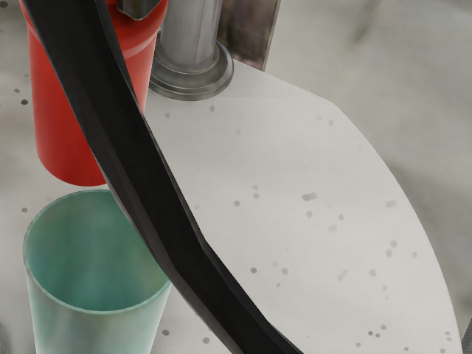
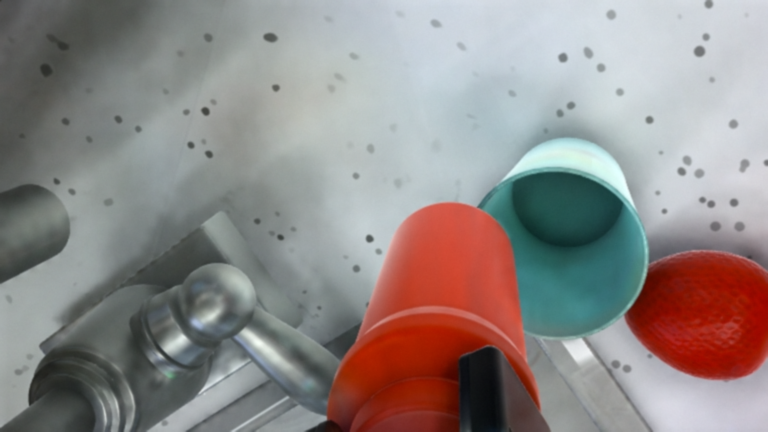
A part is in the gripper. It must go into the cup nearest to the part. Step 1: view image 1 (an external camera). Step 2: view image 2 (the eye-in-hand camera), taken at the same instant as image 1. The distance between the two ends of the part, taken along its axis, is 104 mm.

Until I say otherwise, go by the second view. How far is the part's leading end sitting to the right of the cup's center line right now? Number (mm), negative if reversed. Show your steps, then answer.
Leading end at (450, 259), cup at (554, 256)
Gap along the axis ≈ 20.6 mm
Pushed straight in, it lands at (463, 235)
Its miss has a component of 91.9 px left
Scale that way ≈ 3.79 px/mm
Offset = 91.9 / 3.79 = 24.2 mm
So: -24.2
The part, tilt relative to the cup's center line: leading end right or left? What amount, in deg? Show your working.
Leading end at (450, 259)
50 mm back along its center line: (440, 357)
If it were straight, that would be at (407, 338)
The difference has a component of 37.0 px right
At about 5.07 px/mm, that's 37.0 / 5.07 = 7.3 mm
Its rear end leans asin(7.3 / 50) = 8° that way, so its leading end points left
So: left, 8°
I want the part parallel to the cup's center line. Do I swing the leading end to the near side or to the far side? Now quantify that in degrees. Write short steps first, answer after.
If it were straight, the part would be seen about 21° from end-on
It's seen about 23° from end-on
Its rear end leans 23 - 21 = 2° to the far side, so its leading end points to the near side
So: far side, 2°
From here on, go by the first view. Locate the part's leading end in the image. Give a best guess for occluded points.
(87, 145)
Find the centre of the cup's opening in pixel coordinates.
(102, 248)
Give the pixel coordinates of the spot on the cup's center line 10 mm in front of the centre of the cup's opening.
(103, 228)
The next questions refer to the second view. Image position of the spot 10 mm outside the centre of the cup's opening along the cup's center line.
(551, 268)
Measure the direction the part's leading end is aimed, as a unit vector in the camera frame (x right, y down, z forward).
[0.11, -0.34, 0.93]
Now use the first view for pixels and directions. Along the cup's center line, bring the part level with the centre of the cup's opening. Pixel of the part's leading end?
(84, 188)
